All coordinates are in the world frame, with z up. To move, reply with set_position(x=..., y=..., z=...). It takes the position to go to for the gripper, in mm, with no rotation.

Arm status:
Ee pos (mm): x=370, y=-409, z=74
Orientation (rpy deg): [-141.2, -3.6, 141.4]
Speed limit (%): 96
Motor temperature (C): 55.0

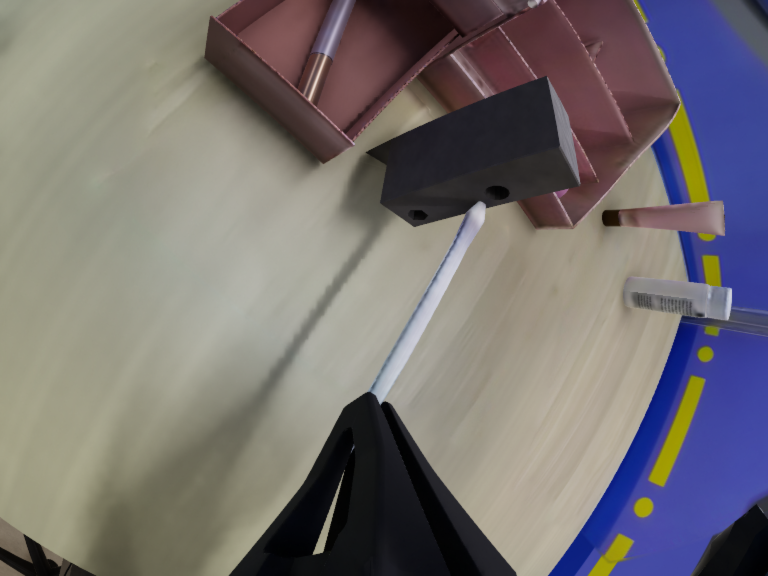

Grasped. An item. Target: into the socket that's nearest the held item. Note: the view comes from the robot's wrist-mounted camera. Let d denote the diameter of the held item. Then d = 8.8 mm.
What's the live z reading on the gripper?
74 mm
